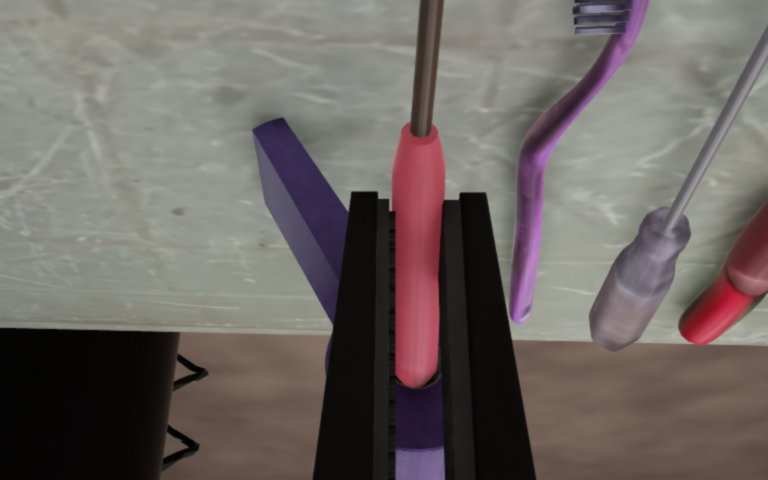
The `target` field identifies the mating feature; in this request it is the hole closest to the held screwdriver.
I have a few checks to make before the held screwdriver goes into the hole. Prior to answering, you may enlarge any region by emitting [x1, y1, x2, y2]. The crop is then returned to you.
[340, 310, 510, 480]
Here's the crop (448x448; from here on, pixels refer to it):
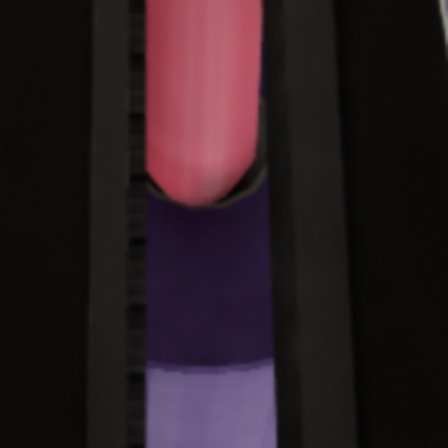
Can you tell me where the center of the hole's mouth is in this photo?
[199, 137]
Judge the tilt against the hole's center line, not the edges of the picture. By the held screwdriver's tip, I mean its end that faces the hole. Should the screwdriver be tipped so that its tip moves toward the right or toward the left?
Its tip should move toward the left.
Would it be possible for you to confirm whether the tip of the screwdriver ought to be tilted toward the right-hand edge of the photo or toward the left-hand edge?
It ought to be tilted toward the left-hand edge.
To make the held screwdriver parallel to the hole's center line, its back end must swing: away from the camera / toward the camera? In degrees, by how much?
toward, 9.9 deg
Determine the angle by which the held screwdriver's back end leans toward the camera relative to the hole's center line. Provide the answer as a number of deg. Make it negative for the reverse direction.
-9.9
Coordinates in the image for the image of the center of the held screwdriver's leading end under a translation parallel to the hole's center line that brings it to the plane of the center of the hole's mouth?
[194, 178]
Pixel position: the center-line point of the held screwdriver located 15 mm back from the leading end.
[201, 68]
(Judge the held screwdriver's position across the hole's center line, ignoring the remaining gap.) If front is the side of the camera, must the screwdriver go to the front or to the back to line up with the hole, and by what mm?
To the back, 3.8 mm.
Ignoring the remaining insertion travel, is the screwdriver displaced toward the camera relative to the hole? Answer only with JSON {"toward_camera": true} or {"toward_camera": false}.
{"toward_camera": true}
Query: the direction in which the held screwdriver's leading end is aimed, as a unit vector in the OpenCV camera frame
[-0.01, 0.65, 0.76]
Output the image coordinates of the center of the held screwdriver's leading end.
[195, 170]
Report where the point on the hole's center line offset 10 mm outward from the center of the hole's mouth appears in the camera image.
[205, 89]
